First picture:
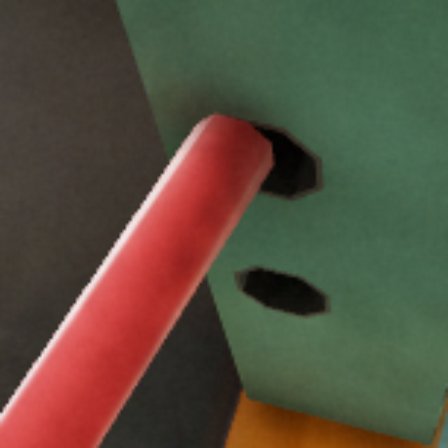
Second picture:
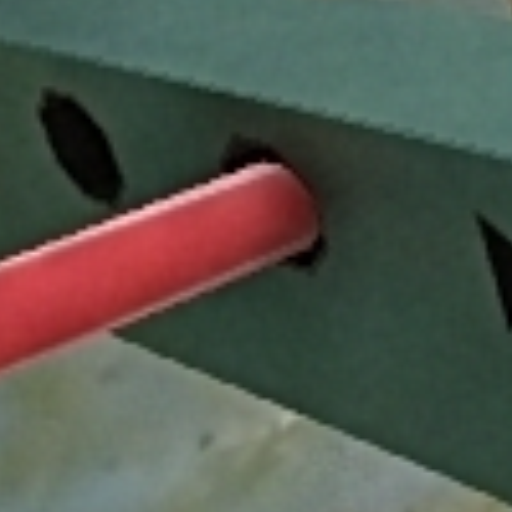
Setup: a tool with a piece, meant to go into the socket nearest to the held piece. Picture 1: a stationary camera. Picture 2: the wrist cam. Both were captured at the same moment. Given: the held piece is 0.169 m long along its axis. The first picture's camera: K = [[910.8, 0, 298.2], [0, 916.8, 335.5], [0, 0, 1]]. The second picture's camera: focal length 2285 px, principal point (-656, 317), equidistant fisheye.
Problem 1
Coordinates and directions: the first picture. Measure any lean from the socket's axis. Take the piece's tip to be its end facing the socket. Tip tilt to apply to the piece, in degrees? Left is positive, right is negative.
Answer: +8°

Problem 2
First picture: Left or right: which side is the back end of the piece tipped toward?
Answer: Left

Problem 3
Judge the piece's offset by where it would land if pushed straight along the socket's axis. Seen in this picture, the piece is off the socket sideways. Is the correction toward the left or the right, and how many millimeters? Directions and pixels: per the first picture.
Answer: Toward the right, 3.1 mm

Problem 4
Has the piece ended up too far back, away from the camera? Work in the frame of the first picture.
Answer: No
